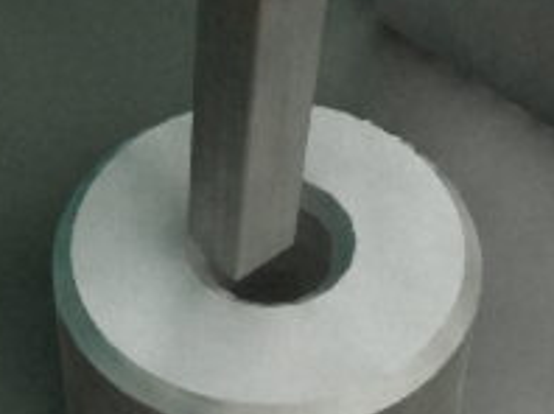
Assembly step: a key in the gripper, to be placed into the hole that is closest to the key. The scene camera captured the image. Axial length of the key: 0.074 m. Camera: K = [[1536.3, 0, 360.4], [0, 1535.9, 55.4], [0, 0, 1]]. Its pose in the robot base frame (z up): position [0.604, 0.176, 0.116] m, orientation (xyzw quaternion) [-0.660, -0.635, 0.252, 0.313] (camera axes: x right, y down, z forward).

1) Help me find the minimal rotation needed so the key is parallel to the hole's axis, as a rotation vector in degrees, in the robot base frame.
[2, -6, 0]

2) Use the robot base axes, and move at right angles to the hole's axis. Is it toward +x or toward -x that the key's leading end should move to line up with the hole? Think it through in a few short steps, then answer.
Move to the right ≈ 2.9 mm, along [0.04, 1.00, 0.00]
Move further from the camera ≈ 3.8 mm, along [-1.00, 0.04, 0.00]
x: 2.9 × 0.04 + 3.8 × -1.0 = -3.7 mm
Answer: -x

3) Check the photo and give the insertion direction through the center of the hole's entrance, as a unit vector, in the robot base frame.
[0.00, 0.00, -1.00]

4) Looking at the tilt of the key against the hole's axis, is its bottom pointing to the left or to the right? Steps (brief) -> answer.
Bottom at [240, 238]
30 mm back along its center line: [259, 33]
If it were straight, that would be at [244, 7]
The difference has a component of 15.4 px to the right
At about 11.89 px/mm, that's 15.4 / 11.89 = 1.3 mm
Its tail end leans asin(1.3 / 30) = 2° that way, so its bottom points to the left
Answer: Left

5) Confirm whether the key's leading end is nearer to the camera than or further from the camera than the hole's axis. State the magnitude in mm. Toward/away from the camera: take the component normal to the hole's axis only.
3.8 mm nearer

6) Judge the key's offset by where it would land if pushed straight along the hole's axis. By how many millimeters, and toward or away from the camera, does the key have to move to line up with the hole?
3.8 mm away from the camera.

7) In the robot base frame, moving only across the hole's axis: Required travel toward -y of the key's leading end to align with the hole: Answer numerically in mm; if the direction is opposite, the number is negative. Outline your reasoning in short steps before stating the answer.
Move to the right ≈ 2.9 mm, along [0.04, 1.00, 0.00]
Move further from the camera ≈ 3.8 mm, along [-1.00, 0.04, 0.00]
y: 2.9 × 1.0 + 3.8 × 0.04 = 3.1 mm
Answer: -3.1

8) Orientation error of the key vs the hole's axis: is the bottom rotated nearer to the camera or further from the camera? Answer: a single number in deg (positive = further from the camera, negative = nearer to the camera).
6

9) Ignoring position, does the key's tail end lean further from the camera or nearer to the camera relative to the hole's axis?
Nearer
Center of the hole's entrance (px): [269, 238]
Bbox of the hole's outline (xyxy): [189, 179, 349, 302]
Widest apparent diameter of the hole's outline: 160 px
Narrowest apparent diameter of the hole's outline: 122 px
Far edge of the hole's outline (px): [271, 178]
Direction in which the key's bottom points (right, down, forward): [-0.11, 0.66, 0.74]
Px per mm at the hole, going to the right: 9.8
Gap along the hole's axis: 4.4 mm
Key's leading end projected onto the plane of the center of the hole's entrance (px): [240, 266]
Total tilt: 6°
